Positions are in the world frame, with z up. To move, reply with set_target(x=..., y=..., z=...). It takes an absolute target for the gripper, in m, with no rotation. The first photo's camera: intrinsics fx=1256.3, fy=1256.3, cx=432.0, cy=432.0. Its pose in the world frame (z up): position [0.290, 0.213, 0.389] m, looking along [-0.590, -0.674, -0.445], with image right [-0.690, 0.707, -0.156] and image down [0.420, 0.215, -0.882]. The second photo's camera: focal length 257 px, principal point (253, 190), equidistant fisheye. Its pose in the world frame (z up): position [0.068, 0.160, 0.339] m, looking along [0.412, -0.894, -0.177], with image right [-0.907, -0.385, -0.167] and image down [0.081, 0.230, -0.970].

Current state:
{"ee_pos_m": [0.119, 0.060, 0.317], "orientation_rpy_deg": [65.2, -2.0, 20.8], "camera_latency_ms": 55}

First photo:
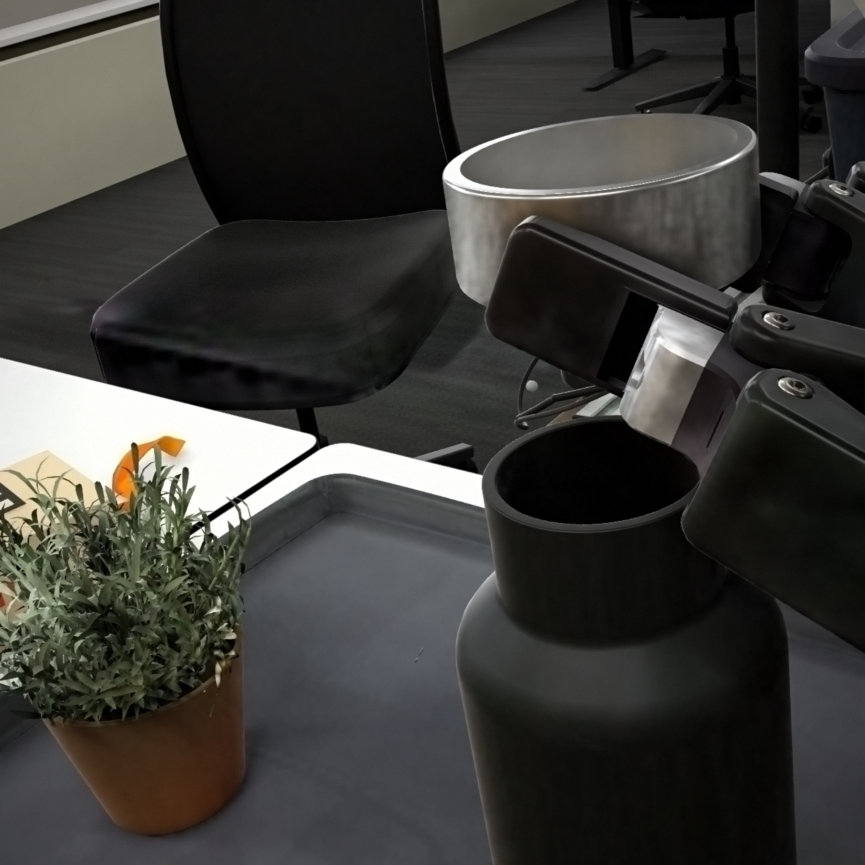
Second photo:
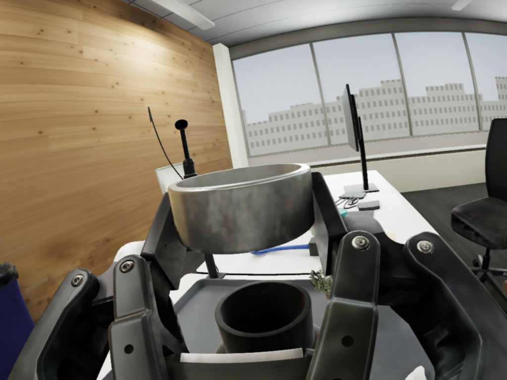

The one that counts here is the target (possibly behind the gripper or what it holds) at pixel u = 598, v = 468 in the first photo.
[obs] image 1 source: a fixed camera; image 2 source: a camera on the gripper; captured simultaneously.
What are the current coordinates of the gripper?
[0.119, 0.060, 0.317]
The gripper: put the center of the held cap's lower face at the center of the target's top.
set_target(x=0.122, y=0.055, z=0.273)
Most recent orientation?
[65.2, -2.0, 20.8]
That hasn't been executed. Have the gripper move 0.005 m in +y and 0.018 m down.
set_target(x=0.119, y=0.065, z=0.299)
